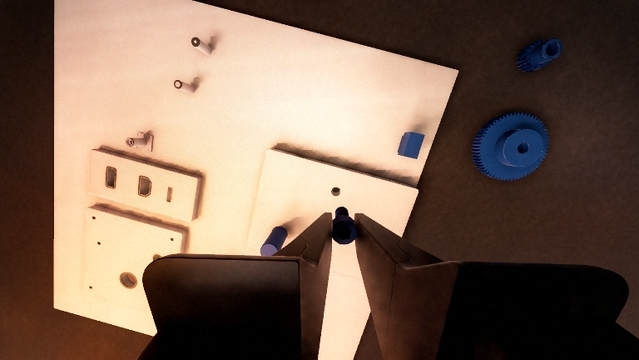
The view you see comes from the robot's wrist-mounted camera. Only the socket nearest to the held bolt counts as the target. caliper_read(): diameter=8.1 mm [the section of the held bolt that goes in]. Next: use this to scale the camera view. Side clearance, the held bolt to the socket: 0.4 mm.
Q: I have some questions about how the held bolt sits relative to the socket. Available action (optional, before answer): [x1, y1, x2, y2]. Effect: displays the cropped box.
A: [300, 140, 400, 240]
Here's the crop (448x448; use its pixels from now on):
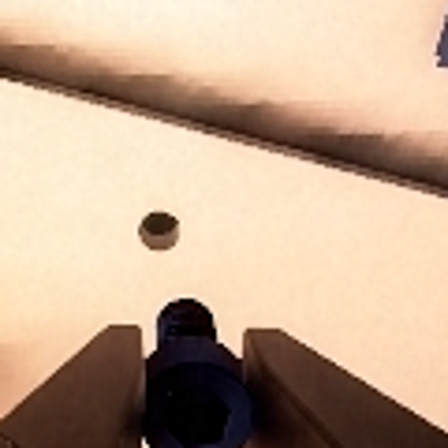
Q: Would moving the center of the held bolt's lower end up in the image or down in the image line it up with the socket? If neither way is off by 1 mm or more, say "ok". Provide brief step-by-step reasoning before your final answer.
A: Leading end at x=184, y=324, socket at x=159, y=231
Gap along the axis ≈ 73.7 mm
Pushed straight in, it lands at x=170, y=207
Its miss has a component of 23.7 px up in the image
Scale that way ≈ 4.53 px/mm
Offset = 23.7 / 4.53 = 5.2 mm
Answer: down
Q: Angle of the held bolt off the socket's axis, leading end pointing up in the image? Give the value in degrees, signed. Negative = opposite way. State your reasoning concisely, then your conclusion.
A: Leading end at x=184, y=324
20 mm back along its center line: x=192, y=384
If it were straight, that would be at x=192, y=383
The difference has a component of 1.0 px down in the image
At about 8.12 px/mm, that's 1.0 / 8.12 = 0.1 mm
Its tail end leans asin(0.1 / 20) = 0° that way
Answer: 0
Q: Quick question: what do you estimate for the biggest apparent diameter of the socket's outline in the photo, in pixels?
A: 42
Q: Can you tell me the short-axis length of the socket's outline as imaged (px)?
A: 40
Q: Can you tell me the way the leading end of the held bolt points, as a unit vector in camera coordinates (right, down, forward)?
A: [0.06, -0.19, 0.98]
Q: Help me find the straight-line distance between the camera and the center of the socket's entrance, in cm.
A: 20.2 cm
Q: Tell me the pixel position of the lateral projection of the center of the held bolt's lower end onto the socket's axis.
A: x=168, y=360
